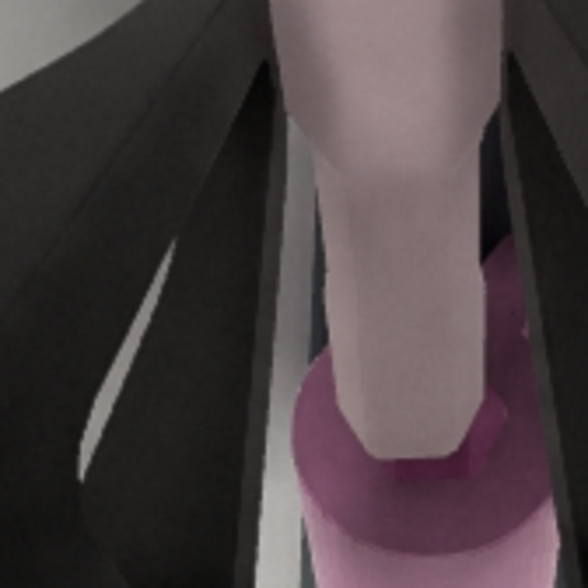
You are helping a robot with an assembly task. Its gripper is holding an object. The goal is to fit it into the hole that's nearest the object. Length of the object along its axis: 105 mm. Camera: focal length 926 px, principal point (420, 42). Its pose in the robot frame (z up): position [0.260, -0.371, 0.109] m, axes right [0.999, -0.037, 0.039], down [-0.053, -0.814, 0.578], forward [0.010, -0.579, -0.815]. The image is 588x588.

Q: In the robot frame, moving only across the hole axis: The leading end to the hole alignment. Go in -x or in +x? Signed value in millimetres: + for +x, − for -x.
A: +2.6
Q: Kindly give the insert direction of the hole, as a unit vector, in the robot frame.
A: [-0.01, -1.00, 0.00]
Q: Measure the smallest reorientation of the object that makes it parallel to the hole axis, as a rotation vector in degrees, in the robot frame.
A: [2, 0, 0]
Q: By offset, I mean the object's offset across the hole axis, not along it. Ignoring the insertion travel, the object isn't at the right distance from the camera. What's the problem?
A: It's too close to the camera.
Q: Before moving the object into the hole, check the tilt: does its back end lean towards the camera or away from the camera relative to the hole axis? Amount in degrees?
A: away, 1.8 deg
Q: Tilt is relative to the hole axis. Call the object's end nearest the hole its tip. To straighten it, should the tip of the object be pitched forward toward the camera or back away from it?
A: The tip should be pitched back away from the camera.
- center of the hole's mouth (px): (430, 414)
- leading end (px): (411, 402)
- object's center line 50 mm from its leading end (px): (393, 102)
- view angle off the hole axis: 32.7 deg
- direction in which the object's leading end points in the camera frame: [0.03, 0.83, 0.55]
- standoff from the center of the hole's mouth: 7.8 mm
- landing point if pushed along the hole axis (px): (413, 436)
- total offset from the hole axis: 4.1 mm
